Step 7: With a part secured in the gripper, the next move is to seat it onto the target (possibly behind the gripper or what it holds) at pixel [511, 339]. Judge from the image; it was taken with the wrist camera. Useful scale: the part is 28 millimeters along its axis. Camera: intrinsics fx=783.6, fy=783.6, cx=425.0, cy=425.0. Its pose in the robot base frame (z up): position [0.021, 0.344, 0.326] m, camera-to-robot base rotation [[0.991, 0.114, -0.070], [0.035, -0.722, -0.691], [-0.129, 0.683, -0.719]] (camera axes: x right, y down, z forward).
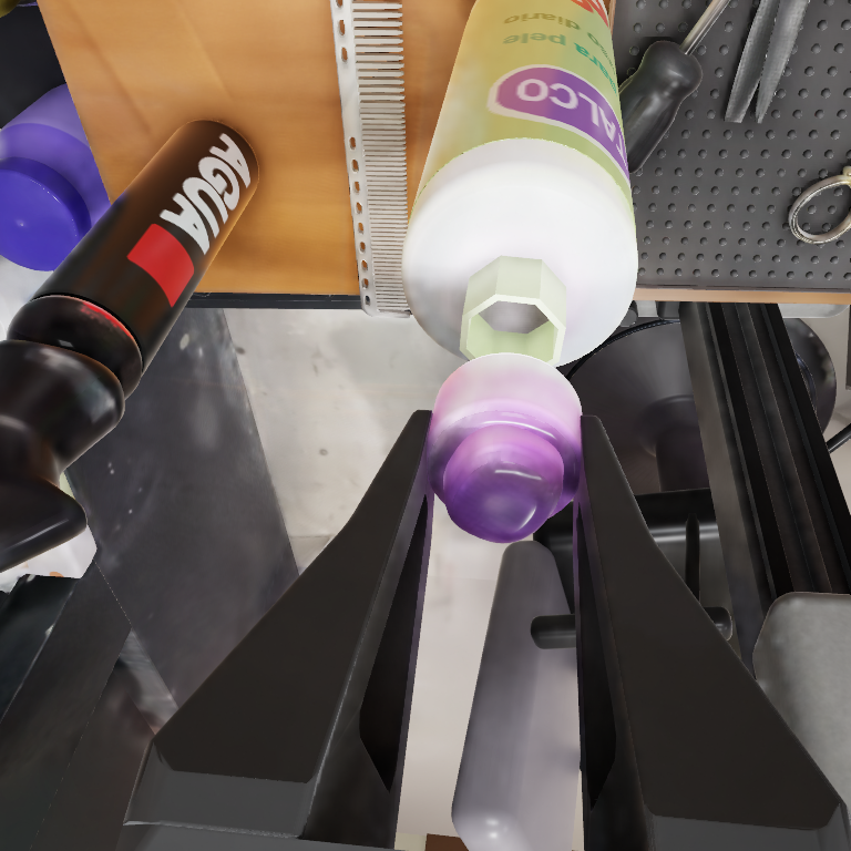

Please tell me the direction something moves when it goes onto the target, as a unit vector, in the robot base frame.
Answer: [0.00, 0.00, -1.00]

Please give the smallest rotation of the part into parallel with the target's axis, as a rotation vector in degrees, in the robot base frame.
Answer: [7, 1, 0]

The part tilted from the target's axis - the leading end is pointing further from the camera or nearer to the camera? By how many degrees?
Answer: 7 degrees further

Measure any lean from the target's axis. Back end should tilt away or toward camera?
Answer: away

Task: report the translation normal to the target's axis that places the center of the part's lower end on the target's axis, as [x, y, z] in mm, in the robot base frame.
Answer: [-0.5, 2.6, 0.0]

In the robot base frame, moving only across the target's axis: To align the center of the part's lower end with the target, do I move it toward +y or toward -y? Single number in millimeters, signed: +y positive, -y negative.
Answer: 3

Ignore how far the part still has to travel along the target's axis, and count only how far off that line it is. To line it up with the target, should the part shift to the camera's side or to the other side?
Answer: the camera's side
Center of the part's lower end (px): [507, 413]
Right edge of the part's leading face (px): [581, 419]
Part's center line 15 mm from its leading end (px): [503, 462]
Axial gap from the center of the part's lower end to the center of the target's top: 20 mm
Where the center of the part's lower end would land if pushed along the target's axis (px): [512, 349]
